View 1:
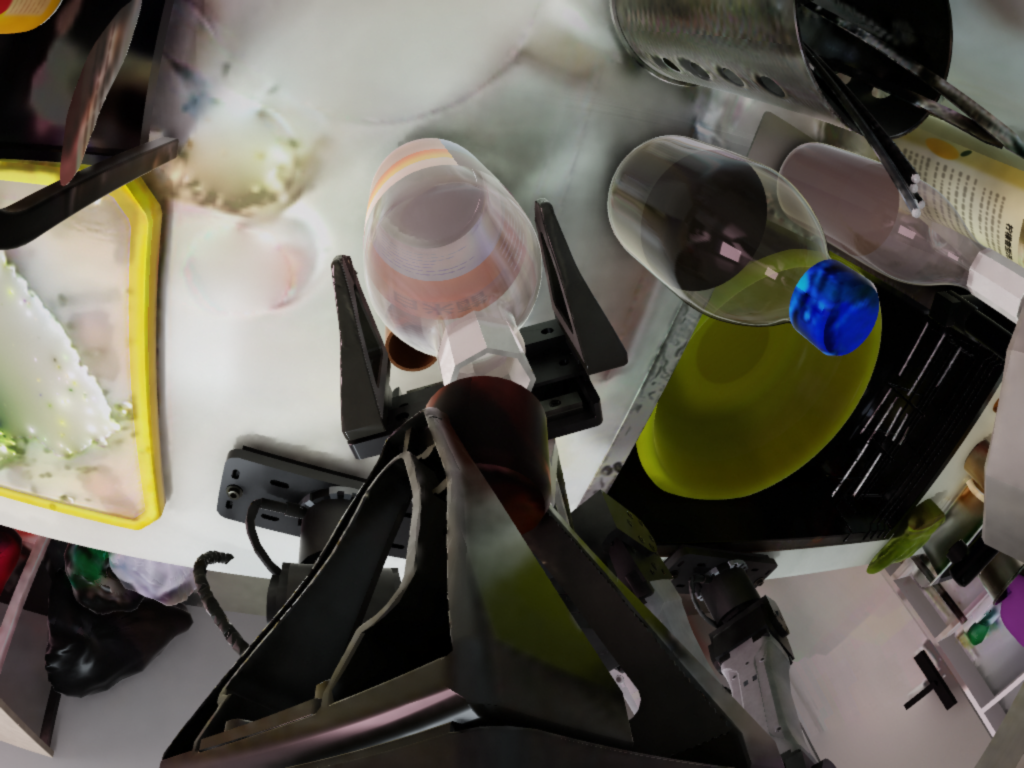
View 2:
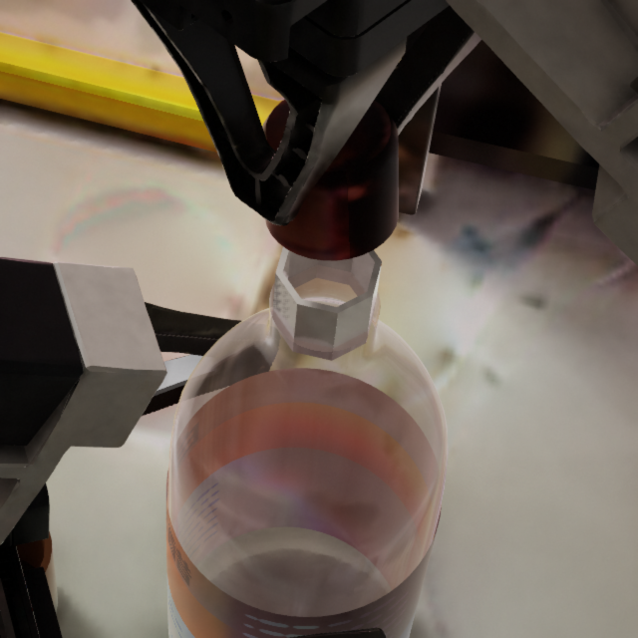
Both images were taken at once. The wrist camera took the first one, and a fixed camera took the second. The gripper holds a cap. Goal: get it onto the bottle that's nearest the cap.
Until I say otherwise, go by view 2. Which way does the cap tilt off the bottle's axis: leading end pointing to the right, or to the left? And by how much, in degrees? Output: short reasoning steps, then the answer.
Leading end at [331, 212]
10 mm back along its center line: [330, 177]
If it were straight, that would be at [334, 185]
The difference has a component of 4.9 px to the left
At about 4.95 px/mm, that's 4.9 / 4.95 = 1.0 mm
Its rear end leans asin(1.0 / 10) = 6° that way, so its leading end points to the right
So: Right, 6°
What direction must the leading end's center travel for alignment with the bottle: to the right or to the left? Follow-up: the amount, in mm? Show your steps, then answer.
Leading end at [331, 212], bottle at [329, 267]
Gap along the axis ≈ 14.6 mm
Pushed straight on, it lands at [327, 250]
Its miss has a component of 3.6 px to the left
Scale that way ≈ 4.75 px/mm
Offset = 3.6 / 4.75 = 0.8 mm
So: Right, 0.8 mm
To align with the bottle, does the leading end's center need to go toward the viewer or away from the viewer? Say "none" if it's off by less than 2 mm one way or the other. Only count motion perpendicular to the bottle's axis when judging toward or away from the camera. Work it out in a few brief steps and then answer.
View 2: leading end at [331, 212], bottle at [329, 267]
View 1: leading end at [484, 425], bottle at [491, 386]
Let g be the gap along the axis, d the offset away from view 2's camera, and s the offset to the right in view 2
s ≈ -0.8 mm
In view 2 it looks 11.3 mm out along the axis: 0.53 g + 0.85 d = 11.3
In view 1 it looks 7.6 mm out along the axis: 0.58 g - 0.34 d - 0.74 s = 7.6
Solving: g = 14.6 mm, d = 4.2 mm
So: Toward
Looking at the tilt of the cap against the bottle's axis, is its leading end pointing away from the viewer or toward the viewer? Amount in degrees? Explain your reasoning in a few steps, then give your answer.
If it were straight, the cap would be seen about 33° from end-on
It's seen about 45° from end-on
Its rear end leans 45 - 33 = 12° away from the viewer, so its leading end points toward the viewer
So: Toward, 12°
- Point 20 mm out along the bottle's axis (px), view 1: [508, 438]
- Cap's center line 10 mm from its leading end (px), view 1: [482, 457]
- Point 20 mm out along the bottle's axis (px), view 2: [335, 215]
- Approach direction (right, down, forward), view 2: [-0.06, 0.51, 0.86]
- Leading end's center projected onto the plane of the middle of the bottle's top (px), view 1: [474, 388]
